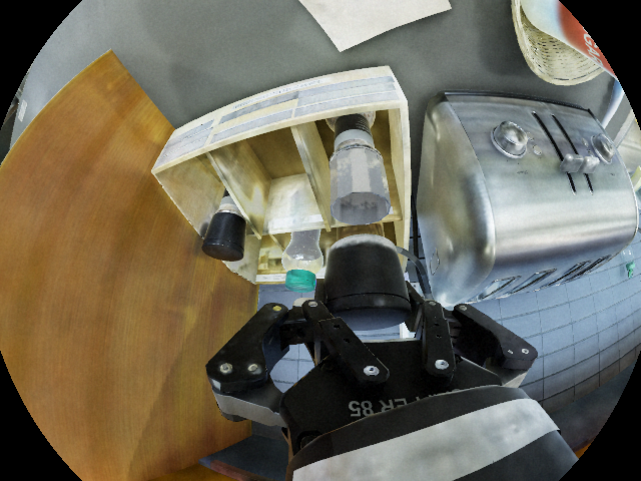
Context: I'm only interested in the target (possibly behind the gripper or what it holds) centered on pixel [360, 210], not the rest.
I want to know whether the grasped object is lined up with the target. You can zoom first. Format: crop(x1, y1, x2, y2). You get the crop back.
crop(250, 70, 500, 320)
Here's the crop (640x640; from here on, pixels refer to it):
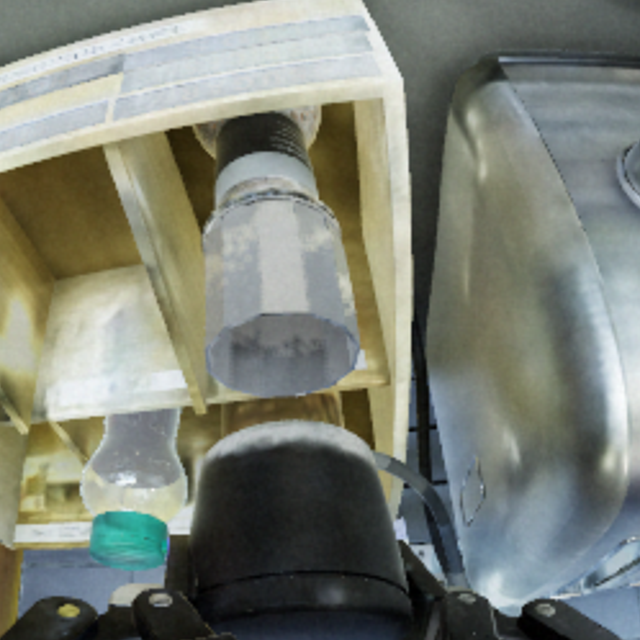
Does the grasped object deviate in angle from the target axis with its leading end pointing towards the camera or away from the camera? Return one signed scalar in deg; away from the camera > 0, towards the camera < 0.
+8
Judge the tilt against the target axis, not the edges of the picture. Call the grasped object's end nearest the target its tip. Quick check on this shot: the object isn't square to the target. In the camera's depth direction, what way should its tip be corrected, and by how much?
Toward the camera, 8°
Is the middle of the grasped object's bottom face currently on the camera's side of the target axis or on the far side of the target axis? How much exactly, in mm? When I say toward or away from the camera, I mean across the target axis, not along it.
Far side, 2.1 mm
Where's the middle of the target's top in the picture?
(282,359)
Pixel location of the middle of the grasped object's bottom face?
(287,469)
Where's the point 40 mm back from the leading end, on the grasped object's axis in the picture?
(293,602)
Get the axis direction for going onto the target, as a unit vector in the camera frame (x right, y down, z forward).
[0.03, -0.90, 0.44]
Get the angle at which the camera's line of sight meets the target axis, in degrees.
57 degrees
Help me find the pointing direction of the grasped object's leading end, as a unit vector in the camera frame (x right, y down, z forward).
[0.05, -0.83, 0.56]
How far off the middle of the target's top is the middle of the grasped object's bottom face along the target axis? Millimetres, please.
36.3 mm
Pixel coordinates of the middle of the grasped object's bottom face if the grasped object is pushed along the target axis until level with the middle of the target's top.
(281,363)
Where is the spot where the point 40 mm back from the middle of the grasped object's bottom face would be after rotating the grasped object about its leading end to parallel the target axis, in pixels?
(292,607)
